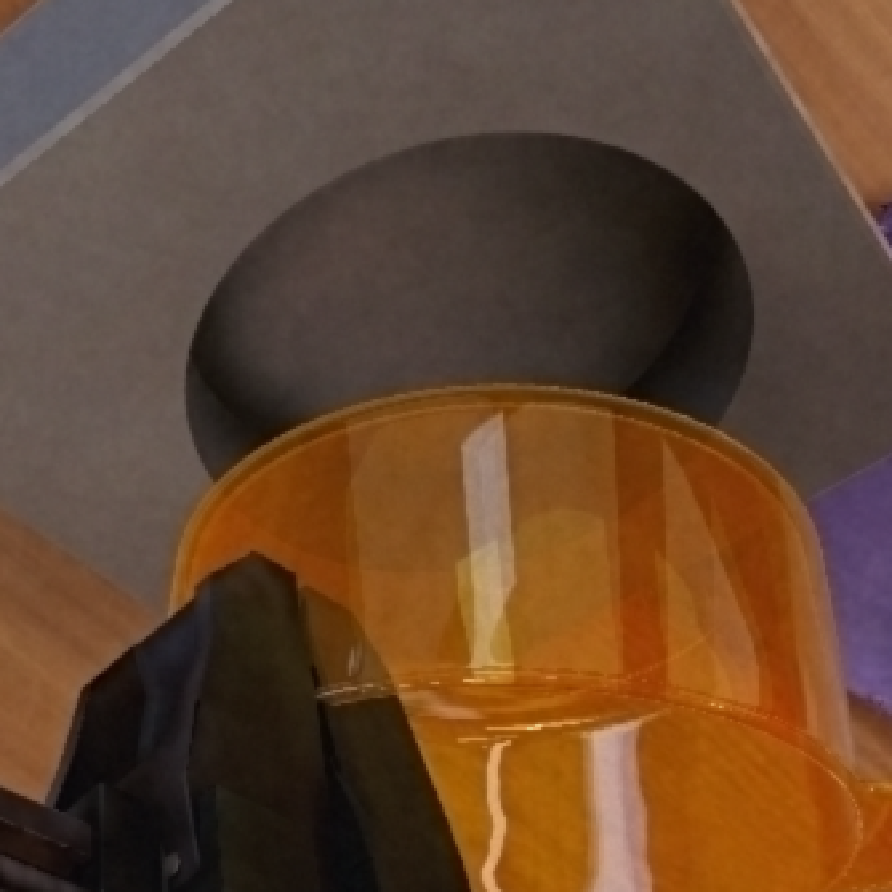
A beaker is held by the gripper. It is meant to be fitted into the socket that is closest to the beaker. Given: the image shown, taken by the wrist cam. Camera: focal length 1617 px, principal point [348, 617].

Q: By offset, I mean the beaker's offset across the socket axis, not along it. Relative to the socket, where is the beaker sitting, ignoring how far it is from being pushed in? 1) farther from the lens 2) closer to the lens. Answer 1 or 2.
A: 2
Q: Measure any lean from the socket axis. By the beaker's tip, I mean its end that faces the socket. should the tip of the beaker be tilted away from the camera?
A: yes
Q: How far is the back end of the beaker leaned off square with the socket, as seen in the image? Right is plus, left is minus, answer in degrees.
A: -11°
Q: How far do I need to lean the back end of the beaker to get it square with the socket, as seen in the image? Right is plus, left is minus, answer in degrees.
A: 11°
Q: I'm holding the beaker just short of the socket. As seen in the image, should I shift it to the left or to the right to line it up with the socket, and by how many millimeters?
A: To the right, 3.7 mm
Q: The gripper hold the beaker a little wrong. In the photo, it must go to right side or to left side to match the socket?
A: Right side
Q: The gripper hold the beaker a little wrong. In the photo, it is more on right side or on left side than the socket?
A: Left side
